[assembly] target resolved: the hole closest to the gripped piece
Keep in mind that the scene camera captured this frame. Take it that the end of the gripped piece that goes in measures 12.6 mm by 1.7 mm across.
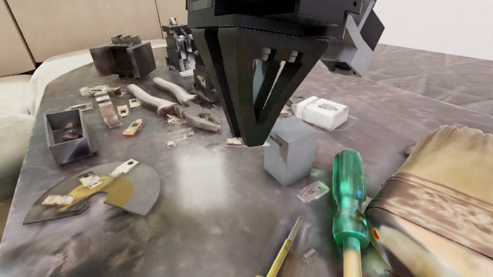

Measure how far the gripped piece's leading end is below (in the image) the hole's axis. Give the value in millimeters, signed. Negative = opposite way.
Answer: -2.0

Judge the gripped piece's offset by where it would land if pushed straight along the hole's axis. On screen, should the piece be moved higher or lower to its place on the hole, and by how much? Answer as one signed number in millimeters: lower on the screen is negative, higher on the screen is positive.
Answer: -2.0 mm

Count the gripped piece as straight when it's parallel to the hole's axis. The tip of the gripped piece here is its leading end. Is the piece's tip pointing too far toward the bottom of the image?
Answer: Yes

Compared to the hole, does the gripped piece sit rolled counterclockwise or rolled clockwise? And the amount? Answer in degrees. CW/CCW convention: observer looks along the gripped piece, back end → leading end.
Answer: Can't tell exactly from this view: somewhere between 1 deg clockwise and 27 deg counterclockwise. I'd look again from closer, or from another side.

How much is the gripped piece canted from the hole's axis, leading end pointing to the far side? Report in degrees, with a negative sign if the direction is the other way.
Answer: 13
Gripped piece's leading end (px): (265, 142)
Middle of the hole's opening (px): (275, 140)
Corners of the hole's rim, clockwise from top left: (270, 135), (281, 143), (280, 146), (270, 138)
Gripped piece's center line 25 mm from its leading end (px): (238, 140)
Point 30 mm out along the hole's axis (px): (243, 153)
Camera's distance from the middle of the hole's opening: 20.4 cm
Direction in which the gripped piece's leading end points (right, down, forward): [0.81, 0.05, 0.58]
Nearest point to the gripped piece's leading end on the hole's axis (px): (265, 144)
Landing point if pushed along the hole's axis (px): (274, 138)
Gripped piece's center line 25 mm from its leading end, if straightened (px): (237, 153)
